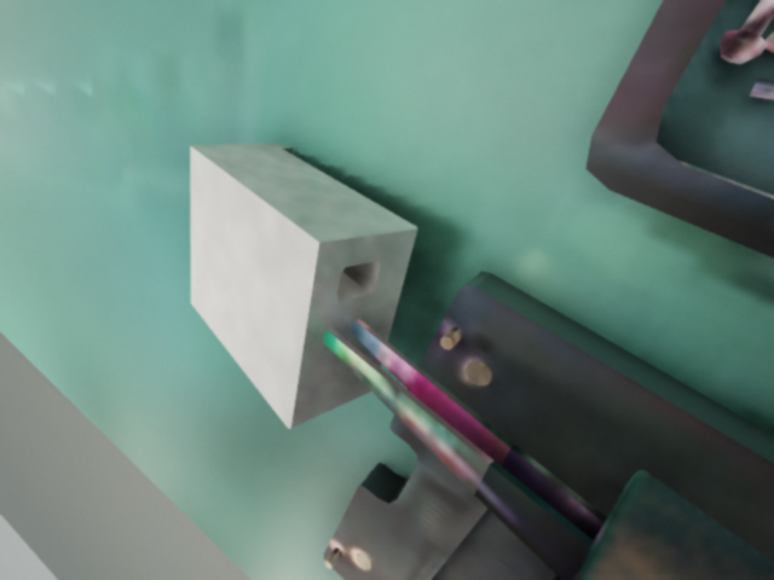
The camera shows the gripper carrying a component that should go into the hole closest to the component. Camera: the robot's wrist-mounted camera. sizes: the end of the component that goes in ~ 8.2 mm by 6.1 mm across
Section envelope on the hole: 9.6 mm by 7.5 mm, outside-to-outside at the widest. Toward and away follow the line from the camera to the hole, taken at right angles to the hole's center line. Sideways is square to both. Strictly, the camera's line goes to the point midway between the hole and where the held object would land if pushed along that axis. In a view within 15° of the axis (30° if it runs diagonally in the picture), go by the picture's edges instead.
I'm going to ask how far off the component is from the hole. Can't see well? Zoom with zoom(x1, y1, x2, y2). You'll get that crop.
zoom(280, 210, 510, 440)
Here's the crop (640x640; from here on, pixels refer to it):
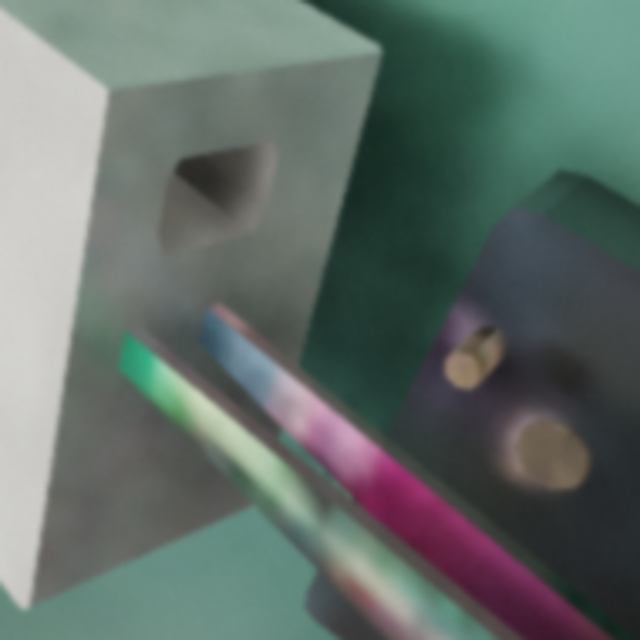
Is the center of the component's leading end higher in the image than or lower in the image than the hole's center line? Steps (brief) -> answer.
Leading end at (169, 334), hole at (218, 198)
Gap along the axis ≈ 0.9 mm
Pushed straight in, it lands at (161, 327)
Its miss has a component of 135.1 px down in the image
Scale that way ≈ 14.52 px/mm
Offset = 135.1 / 14.52 = 9.3 mm
Final answer: lower
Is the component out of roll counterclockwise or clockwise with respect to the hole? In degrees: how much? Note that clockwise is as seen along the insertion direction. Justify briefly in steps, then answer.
Across its leading end, its midline runs from (165, 352) to (173, 315)
Matched to the hole, that would run from (165, 352) to (173, 315)
So it's rolled about 0°
Final answer: 0°
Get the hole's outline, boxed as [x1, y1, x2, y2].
[152, 139, 282, 259]
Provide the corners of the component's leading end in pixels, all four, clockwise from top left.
(125, 330), (218, 301), (210, 338), (118, 368)
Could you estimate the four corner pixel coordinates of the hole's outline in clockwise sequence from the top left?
(171, 160), (282, 139), (260, 231), (152, 259)
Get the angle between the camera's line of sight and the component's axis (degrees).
54°
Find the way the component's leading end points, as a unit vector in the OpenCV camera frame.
[-0.66, -0.49, 0.57]
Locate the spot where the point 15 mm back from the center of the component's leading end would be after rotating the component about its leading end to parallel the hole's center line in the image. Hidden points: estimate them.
(311, 463)
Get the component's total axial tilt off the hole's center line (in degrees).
1°
